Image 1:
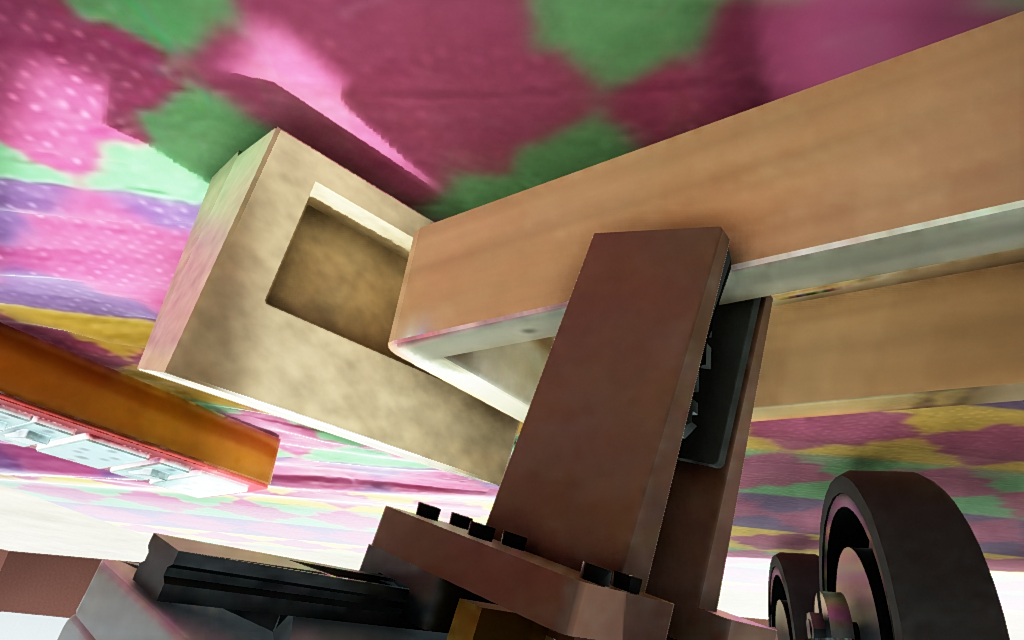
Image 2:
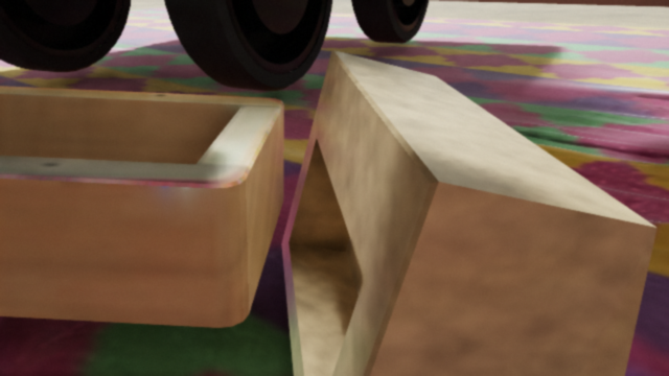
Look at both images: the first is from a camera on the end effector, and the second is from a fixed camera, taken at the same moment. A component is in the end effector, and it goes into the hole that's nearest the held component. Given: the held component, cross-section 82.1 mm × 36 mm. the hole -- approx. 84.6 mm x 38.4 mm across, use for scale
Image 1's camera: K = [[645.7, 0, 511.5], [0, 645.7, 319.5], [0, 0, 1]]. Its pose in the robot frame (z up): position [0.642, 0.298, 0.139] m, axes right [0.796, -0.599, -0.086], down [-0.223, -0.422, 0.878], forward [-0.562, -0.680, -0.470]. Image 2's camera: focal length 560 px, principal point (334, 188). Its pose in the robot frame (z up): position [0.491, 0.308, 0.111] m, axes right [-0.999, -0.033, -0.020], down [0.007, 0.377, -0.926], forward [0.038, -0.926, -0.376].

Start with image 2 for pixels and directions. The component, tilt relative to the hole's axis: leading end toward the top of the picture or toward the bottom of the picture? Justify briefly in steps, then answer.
Leading end at (269, 191)
50 mm back along its center line: (98, 183)
If it were straight, that would be at (87, 156)
The difference has a component of 23.3 px toward the bottom of the picture
At about 3.56 px/mm, that's 23.3 / 3.56 = 6.5 mm
Its tail end leans asin(6.5 / 50) = 7° that way, so its leading end points toward the top of the picture
Answer: up
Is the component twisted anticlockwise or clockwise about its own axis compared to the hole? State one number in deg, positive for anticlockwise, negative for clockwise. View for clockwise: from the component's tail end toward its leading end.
-1
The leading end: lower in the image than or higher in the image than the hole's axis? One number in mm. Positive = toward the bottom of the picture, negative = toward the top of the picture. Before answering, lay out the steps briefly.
Leading end at (269, 191), hole at (314, 255)
Gap along the axis ≈ 12.8 mm
Pushed straight in, it lands at (311, 199)
Its miss has a component of 53.9 px toward the top of the picture
Scale that way ≈ 3.61 px/mm
Offset = 53.9 / 3.61 = 14.9 mm
Answer: -14.9
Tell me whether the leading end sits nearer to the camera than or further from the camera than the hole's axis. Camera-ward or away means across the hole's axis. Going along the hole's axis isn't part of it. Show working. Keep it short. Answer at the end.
Image 2: leading end at (269, 191), hole at (314, 255)
Image 1: leading end at (484, 345), hole at (412, 302)
Let g be the gap along the axis, d the offset away from image 2's camera, and s the offset downward in image 2
s ≈ -14.9 mm
In image 2 it looks 16.1 mm out along the axis: 0.98 g + 0.2 d + 0.01 s = 16.1
In image 1 it looks 21.2 mm out along the axis: 0.51 g + 0.86 d + 0.07 s = 21.2
Solving: g = 12.9 mm, d = 18.2 mm
Answer: further
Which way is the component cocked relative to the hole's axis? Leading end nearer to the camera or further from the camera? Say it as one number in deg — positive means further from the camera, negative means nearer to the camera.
-14
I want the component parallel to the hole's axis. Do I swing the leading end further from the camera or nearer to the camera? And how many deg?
further, 14 degrees
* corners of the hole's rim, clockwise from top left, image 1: (315, 181), (523, 301), (492, 402), (263, 302)
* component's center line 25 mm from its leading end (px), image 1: (549, 333)
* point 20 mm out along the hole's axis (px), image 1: (447, 298)
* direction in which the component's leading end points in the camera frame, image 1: [-0.79, 0.17, 0.59]
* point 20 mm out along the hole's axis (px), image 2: (238, 242)
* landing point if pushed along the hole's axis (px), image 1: (461, 345)
